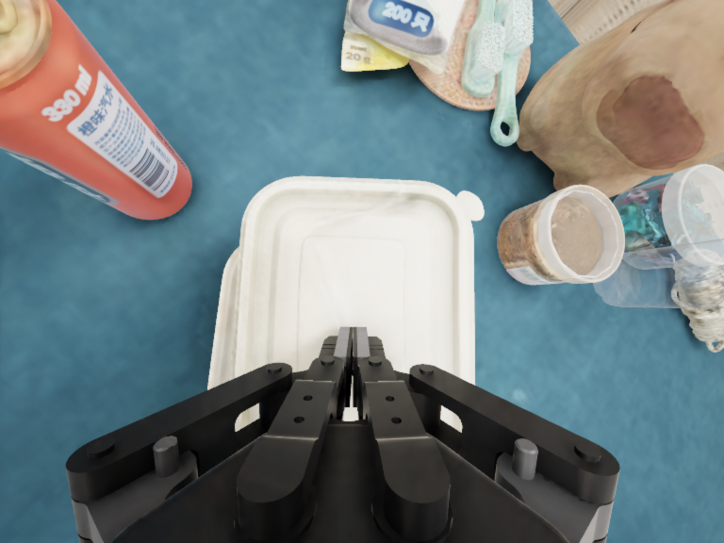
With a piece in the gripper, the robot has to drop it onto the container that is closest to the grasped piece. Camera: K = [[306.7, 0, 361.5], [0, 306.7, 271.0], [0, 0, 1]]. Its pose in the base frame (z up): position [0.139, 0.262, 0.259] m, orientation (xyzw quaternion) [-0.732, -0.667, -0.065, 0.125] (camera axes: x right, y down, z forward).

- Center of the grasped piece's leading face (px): (357, 342)
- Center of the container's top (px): (322, 384)
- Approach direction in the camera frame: [-0.26, 0.10, 0.96]
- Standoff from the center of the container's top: 32 mm
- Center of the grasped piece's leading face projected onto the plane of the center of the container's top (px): (345, 336)
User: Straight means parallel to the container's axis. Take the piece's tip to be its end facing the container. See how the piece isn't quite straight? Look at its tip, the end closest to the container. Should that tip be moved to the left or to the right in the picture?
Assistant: Left
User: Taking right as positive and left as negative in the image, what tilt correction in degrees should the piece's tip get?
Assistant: -14°
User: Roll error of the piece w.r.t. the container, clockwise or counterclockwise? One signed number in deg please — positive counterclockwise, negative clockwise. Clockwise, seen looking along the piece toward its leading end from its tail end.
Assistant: 2
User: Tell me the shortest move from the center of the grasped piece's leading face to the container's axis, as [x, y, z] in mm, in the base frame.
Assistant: [27.7, -18.0, 0.0]
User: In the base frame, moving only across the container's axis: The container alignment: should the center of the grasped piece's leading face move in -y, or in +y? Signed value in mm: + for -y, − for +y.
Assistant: 18
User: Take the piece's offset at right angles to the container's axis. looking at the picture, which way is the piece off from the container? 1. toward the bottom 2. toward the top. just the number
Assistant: 2
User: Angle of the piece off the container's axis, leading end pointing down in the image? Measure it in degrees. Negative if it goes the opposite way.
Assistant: 0
